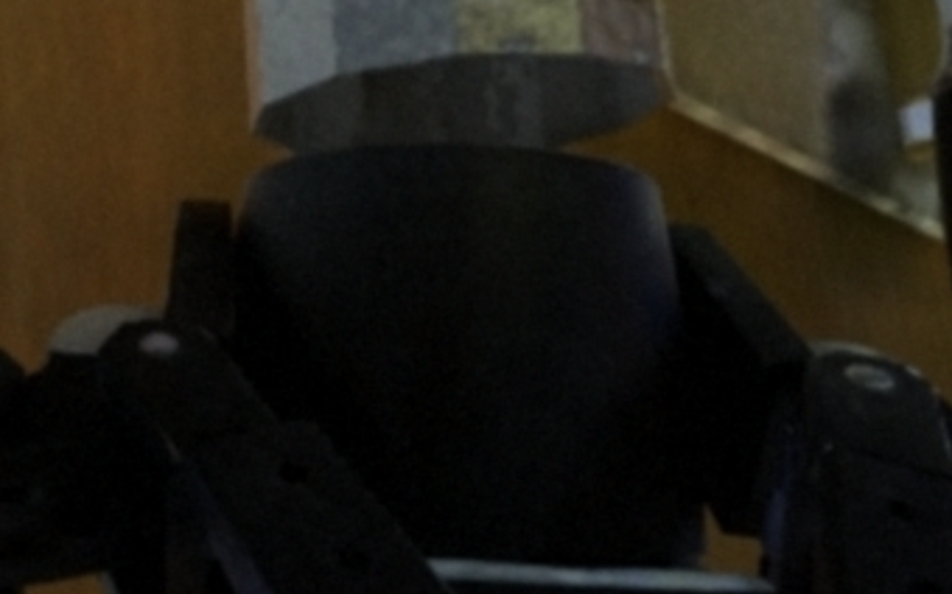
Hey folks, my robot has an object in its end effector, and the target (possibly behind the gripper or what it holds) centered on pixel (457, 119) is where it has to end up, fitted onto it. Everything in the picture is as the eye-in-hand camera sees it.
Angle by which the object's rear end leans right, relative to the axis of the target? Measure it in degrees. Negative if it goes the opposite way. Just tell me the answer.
-5.3
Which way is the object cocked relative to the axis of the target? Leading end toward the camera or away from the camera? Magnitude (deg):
toward, 0.3°
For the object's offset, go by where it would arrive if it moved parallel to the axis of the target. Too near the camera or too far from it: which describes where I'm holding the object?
Too far from it.
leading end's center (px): (444,188)
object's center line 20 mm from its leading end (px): (445,347)
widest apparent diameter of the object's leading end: 414 px
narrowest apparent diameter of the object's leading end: 83 px
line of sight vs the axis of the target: 75.0°
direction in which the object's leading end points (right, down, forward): [0.05, -0.97, 0.25]
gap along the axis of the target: 6.2 mm
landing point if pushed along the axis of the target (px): (440,141)
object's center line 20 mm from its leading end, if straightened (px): (460,347)
